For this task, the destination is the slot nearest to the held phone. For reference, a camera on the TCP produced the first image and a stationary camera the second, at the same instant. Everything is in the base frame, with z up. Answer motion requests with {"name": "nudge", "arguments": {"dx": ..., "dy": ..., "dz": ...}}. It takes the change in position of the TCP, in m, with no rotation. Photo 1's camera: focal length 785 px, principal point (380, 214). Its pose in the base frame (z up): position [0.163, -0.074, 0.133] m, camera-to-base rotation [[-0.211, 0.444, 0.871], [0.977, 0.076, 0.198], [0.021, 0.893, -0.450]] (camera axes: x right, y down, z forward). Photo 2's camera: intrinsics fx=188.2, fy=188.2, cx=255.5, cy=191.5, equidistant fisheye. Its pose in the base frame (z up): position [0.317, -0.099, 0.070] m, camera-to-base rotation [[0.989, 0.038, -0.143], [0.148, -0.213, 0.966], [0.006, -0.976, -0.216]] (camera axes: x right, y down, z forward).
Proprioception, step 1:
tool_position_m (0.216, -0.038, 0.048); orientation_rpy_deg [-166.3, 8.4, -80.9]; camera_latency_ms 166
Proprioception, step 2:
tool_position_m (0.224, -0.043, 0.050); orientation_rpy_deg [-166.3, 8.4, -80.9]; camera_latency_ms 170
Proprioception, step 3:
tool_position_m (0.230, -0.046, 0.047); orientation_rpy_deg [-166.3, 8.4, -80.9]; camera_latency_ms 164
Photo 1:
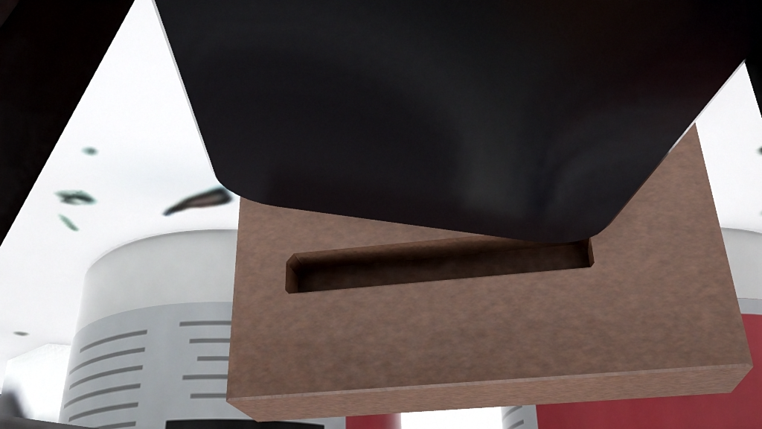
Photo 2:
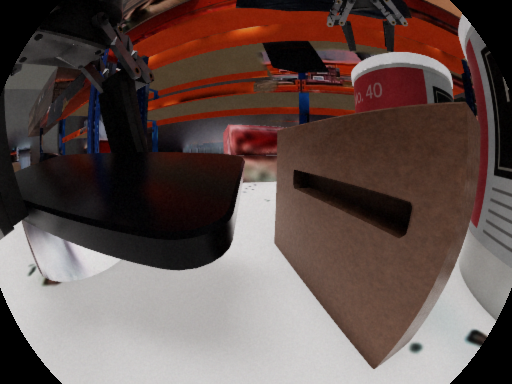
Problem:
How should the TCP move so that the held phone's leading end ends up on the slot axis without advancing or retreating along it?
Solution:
{"name": "nudge", "arguments": {"dx": 0.000, "dy": 0.001, "dz": -0.004}}

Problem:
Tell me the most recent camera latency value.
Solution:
164 ms
